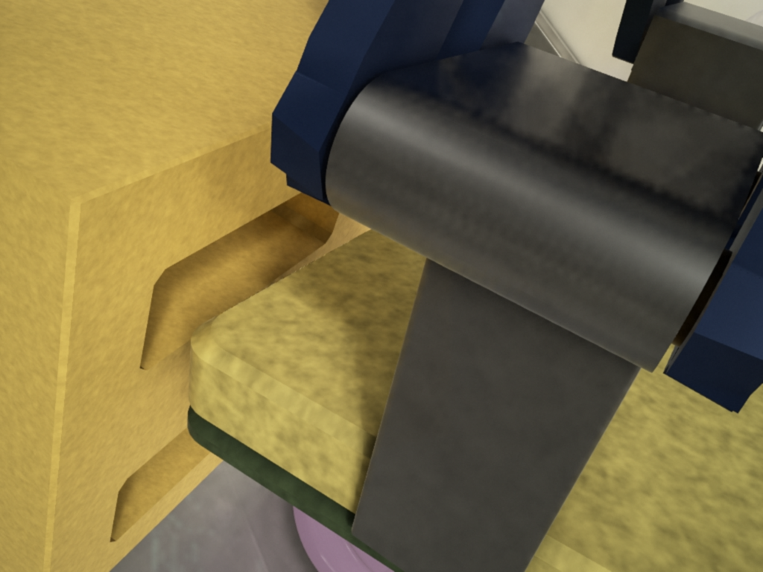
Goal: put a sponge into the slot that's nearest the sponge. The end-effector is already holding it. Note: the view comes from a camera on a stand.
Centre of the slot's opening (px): [263, 253]
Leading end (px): [290, 308]
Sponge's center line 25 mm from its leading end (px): [401, 365]
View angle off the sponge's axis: 62 deg
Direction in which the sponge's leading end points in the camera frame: [-0.84, -0.40, 0.37]
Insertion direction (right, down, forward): [-0.84, -0.51, 0.21]
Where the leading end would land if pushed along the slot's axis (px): [249, 282]

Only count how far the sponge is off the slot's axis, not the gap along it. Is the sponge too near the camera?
No

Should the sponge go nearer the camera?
Yes

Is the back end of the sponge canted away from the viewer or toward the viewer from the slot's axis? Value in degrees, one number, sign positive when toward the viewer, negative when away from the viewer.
10

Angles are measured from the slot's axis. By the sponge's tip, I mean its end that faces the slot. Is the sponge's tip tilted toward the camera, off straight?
No.

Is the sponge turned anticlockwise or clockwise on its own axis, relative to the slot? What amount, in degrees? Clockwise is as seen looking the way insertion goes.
1 deg clockwise

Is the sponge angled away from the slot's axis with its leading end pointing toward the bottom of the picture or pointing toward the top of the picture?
Down

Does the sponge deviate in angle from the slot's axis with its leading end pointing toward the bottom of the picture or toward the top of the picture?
Down
